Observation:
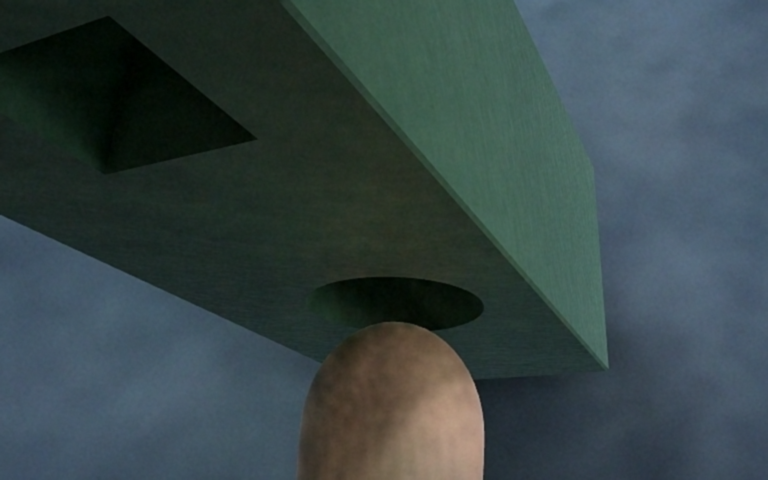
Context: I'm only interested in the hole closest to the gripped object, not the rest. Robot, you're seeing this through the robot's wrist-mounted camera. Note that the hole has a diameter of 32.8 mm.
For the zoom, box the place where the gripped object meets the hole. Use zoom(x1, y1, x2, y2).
zoom(250, 140, 590, 480)
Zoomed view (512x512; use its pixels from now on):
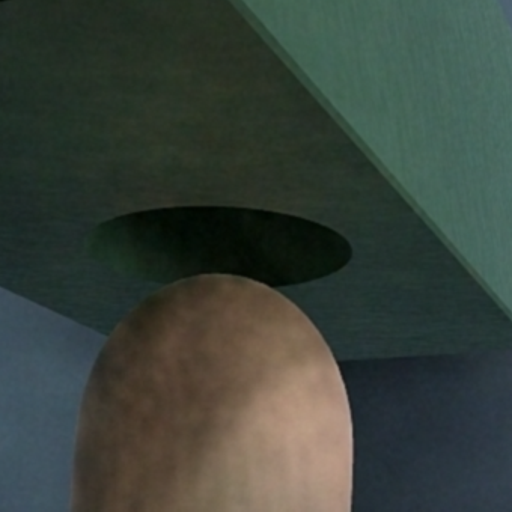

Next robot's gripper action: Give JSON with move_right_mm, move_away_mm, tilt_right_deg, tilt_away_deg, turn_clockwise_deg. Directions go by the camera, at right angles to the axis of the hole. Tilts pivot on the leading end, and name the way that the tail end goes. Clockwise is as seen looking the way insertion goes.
{"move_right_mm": -0.7, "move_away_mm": 3.4, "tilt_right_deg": 1, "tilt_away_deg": -4, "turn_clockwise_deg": 0}
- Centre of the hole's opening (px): x=217, y=252
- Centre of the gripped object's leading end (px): x=223, y=276
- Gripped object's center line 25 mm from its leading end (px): x=210, y=495
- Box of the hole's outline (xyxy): [83, 205, 352, 289]
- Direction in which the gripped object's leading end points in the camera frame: [0.06, -0.94, 0.33]
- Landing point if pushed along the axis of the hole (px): x=224, y=243
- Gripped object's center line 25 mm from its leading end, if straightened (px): x=215, y=494
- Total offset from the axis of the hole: 3.5 mm
